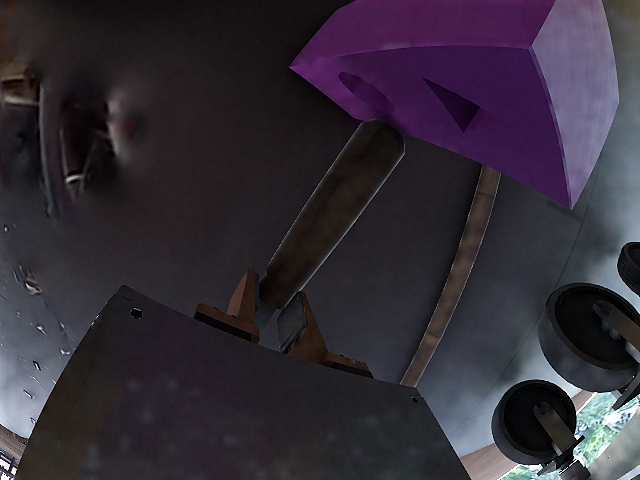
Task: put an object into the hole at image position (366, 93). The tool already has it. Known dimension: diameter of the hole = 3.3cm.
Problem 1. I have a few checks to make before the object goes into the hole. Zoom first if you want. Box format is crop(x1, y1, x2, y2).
crop(160, 50, 480, 370)
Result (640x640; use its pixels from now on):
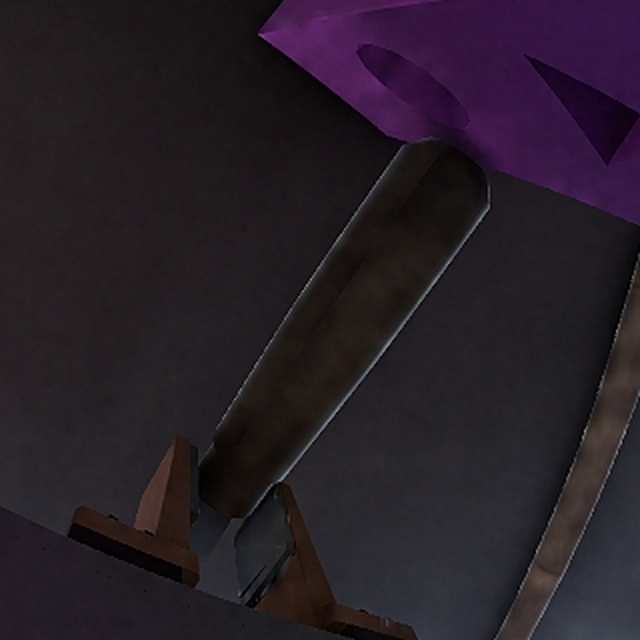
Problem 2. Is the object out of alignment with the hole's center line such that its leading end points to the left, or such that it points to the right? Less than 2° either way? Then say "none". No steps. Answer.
none
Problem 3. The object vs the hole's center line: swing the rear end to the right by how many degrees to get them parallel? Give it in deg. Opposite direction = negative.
-1
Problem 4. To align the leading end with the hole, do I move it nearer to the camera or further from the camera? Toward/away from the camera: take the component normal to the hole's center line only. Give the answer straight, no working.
nearer
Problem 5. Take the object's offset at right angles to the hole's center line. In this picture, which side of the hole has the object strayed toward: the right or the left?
It has strayed toward the right.
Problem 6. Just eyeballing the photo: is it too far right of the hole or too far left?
It's too far right.
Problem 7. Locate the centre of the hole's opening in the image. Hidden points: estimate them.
(413, 87)
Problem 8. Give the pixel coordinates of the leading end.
(458, 159)
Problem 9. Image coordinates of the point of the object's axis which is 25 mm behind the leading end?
(406, 232)
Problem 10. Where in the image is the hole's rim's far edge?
(406, 103)
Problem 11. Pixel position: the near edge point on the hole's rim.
(420, 67)
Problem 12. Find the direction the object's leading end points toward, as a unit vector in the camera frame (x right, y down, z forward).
[0.56, -0.79, -0.24]
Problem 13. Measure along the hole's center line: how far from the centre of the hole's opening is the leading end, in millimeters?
3.7 mm
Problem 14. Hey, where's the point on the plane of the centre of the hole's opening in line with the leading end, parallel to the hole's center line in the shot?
(465, 149)
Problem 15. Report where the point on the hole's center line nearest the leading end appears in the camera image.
(404, 98)
